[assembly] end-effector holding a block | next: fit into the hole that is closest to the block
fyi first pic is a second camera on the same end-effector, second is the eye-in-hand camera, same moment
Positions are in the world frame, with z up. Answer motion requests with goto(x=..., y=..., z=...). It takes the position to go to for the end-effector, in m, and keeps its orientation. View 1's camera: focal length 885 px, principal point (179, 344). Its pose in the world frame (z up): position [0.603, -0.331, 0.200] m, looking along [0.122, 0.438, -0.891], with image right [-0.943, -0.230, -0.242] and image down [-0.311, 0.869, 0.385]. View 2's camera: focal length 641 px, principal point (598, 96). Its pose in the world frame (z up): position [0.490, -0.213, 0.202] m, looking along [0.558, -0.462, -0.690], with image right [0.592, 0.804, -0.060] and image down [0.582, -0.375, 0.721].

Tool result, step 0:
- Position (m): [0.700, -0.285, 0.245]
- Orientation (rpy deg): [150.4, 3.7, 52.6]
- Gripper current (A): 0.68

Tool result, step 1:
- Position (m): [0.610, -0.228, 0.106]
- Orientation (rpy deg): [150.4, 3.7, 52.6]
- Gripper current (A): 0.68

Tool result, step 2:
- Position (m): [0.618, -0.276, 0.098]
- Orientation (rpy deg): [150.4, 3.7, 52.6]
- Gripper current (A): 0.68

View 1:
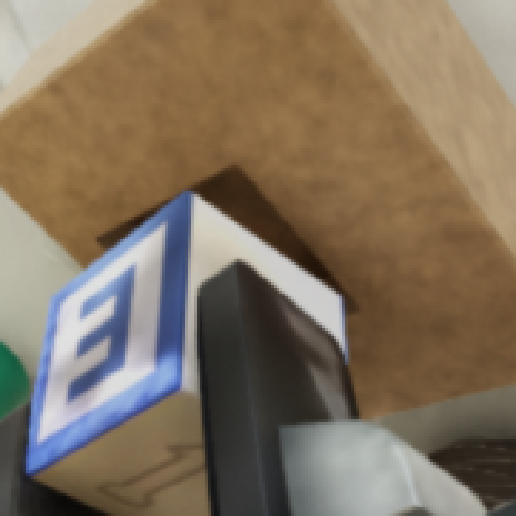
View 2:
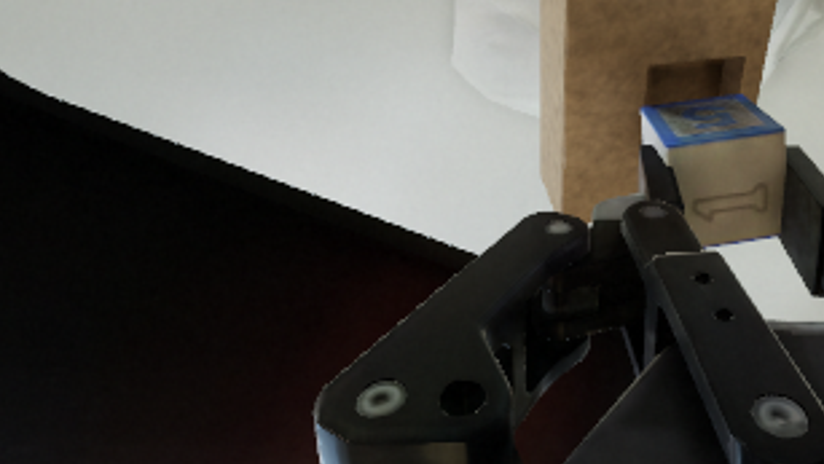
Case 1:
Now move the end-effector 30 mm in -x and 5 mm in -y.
goto(x=0.588, y=-0.281, z=0.098)
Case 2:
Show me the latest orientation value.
[150.4, 3.7, 52.6]
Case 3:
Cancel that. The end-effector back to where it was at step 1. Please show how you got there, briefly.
Now at [0.618, -0.276, 0.098]
Move by [-0.008, 0.048, 0.008]
x: 0.618 - 0.008 = 0.610
y: -0.276 + 0.048 = -0.228
z: 0.098 + 0.008 = 0.106
Answer: goto(x=0.610, y=-0.228, z=0.106)
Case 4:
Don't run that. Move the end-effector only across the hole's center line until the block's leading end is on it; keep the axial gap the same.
goto(x=0.616, y=-0.270, z=0.095)
